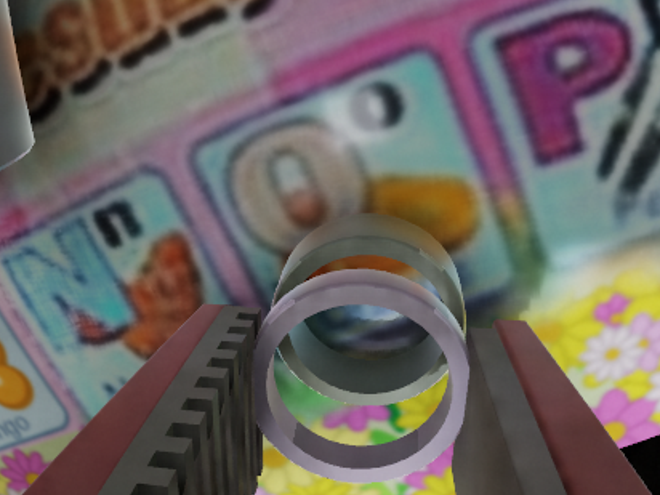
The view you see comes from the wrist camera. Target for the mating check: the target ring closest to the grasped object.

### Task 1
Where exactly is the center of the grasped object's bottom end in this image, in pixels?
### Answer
(360, 371)
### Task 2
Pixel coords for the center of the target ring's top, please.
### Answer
(367, 328)
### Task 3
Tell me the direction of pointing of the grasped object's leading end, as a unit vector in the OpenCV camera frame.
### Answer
[0.03, -0.35, 0.94]
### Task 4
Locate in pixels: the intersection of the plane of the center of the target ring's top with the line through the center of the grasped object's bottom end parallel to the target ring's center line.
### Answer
(364, 326)
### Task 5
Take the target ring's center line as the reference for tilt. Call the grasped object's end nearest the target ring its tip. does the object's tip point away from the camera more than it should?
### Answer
yes
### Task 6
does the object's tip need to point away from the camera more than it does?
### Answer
no
